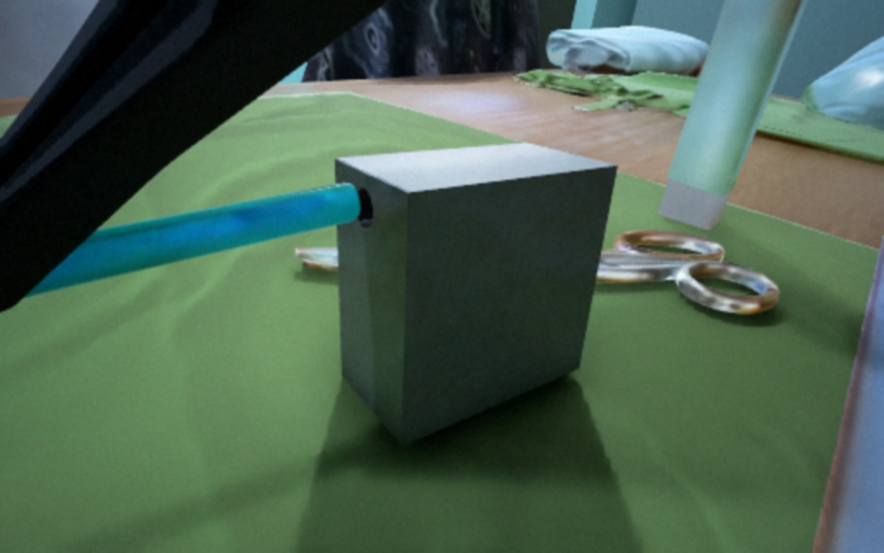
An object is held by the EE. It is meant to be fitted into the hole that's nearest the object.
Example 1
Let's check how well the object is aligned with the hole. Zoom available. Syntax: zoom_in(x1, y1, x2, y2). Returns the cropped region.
zoom_in(200, 90, 430, 320)
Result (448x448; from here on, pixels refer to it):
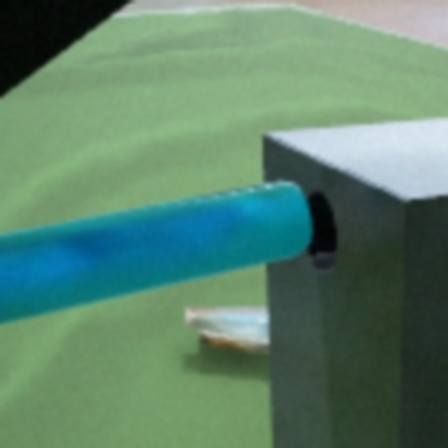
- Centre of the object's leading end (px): (300, 216)
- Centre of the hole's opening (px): (320, 233)
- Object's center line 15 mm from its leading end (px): (154, 247)
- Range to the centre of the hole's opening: 10.8 cm
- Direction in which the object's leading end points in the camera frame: [0.83, -0.27, 0.48]
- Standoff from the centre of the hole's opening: 3 mm
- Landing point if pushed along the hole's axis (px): (324, 213)
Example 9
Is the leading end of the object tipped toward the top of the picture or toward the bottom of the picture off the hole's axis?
Up
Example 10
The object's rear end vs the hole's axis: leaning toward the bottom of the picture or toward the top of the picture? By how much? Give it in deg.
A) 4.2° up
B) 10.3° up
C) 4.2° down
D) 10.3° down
C
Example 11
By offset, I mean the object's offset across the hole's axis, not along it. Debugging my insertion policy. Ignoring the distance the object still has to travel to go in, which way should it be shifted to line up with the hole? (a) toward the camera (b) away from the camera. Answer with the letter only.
b
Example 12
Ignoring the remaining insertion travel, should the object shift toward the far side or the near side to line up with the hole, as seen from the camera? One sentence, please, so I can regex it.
It should shift toward the far side.
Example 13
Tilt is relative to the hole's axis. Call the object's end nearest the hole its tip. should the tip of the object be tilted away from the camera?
yes
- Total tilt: 5.4°
